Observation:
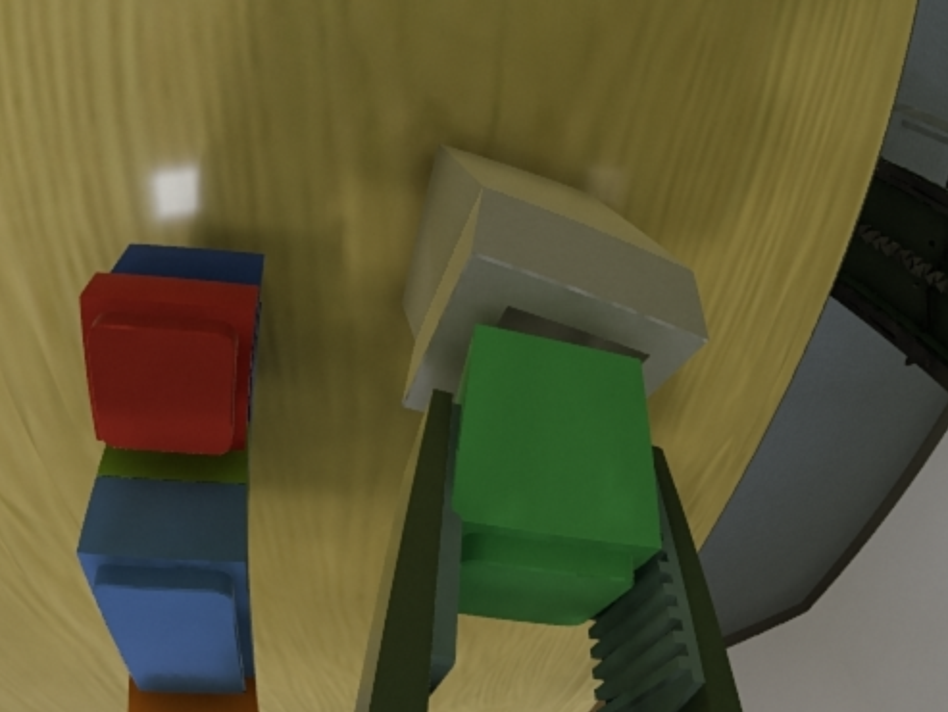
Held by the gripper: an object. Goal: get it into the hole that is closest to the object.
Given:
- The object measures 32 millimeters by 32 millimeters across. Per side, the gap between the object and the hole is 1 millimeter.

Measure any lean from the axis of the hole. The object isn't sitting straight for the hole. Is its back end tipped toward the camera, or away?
Toward

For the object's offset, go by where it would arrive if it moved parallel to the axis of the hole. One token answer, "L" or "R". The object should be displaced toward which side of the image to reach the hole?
R

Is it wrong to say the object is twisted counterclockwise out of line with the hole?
No

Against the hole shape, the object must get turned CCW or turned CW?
CW

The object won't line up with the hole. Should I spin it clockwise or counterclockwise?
Spin it 9° clockwise.

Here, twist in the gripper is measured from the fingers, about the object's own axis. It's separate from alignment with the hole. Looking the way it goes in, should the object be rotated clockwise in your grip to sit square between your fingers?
Yes

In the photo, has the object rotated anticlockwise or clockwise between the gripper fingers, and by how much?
It has rotated 6° anticlockwise between the fingers.

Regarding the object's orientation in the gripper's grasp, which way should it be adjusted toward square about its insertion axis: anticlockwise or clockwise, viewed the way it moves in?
Clockwise

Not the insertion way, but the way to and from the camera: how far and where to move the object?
9 mm farther from the camera

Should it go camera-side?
No.
